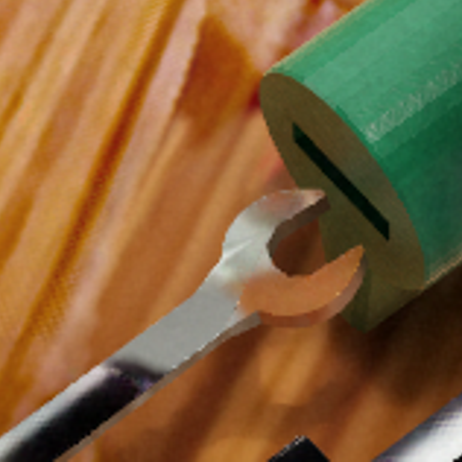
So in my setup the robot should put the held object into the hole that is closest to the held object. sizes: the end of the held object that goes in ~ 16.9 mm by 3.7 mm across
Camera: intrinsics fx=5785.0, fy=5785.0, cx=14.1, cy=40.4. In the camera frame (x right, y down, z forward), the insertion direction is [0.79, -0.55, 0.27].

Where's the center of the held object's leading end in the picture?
(346, 222)

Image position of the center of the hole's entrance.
(341, 181)

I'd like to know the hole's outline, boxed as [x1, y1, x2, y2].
[292, 120, 389, 243]

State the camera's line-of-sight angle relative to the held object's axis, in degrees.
82.0°

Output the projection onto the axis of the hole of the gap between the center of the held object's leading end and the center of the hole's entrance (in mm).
1.5 mm

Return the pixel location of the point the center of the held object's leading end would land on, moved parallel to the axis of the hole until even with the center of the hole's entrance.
(355, 215)

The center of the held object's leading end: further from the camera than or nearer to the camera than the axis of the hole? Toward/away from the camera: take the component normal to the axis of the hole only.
further

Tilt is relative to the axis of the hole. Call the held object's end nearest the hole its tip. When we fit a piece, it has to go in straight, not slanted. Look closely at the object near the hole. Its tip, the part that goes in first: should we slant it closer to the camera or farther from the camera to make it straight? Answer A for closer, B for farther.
B

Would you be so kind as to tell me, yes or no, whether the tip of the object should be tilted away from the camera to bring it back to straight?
Yes
